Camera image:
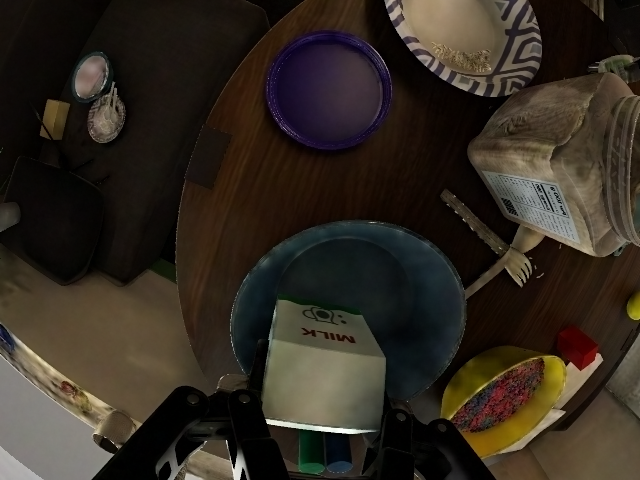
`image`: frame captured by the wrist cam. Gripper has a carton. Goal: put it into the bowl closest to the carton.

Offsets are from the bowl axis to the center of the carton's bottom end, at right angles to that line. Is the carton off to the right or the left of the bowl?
It's off to the left.
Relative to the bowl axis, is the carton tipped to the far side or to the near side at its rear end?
near side
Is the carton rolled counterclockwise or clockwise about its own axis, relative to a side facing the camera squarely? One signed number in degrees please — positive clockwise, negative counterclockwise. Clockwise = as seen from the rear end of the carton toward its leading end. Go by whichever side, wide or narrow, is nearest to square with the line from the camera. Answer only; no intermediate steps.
19.6
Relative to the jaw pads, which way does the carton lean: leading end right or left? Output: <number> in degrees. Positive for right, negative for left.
-0.2
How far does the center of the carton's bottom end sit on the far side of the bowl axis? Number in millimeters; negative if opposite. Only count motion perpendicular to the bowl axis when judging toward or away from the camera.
-22
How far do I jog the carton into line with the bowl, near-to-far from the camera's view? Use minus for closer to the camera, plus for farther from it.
+22 mm
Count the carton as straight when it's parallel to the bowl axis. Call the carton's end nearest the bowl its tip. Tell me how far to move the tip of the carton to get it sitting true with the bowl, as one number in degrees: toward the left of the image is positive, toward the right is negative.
-4.0°
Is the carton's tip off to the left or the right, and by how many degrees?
The left, 4.0°
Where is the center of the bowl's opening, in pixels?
x=353, y=342
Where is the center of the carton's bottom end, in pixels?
x=310, y=338
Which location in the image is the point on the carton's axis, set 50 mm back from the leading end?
x=317, y=387
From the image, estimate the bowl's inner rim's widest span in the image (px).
231 px
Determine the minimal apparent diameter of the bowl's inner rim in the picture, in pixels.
190 px
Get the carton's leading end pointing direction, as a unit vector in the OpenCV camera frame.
[-0.09, -0.17, 0.98]
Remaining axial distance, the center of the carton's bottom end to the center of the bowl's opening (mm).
19 mm
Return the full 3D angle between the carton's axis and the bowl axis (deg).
7.6°
